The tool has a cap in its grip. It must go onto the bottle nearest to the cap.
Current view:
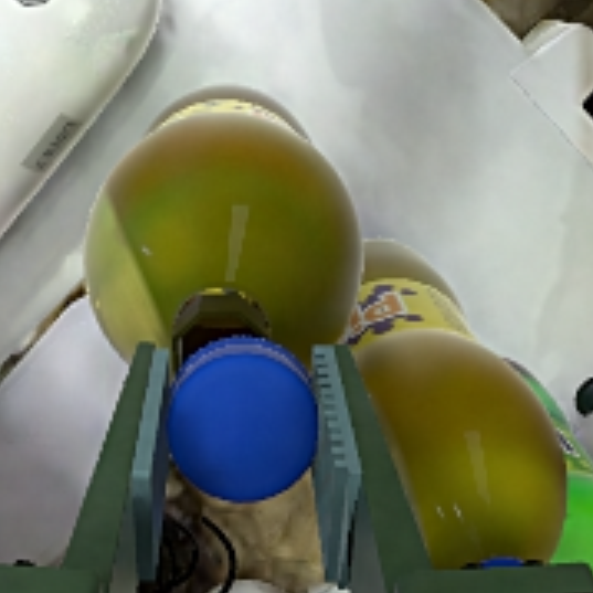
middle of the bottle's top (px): (221, 356)
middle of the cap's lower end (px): (242, 411)
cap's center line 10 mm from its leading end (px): (243, 421)
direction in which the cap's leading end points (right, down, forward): [0.02, -0.04, 1.00]
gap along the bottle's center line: 35.7 mm
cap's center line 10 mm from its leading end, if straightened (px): (243, 432)
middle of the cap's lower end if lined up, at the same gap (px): (219, 417)
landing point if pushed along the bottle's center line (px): (240, 351)
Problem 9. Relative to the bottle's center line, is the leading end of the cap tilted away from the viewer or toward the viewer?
away
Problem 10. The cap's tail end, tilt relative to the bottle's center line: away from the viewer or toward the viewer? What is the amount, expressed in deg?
13 deg toward
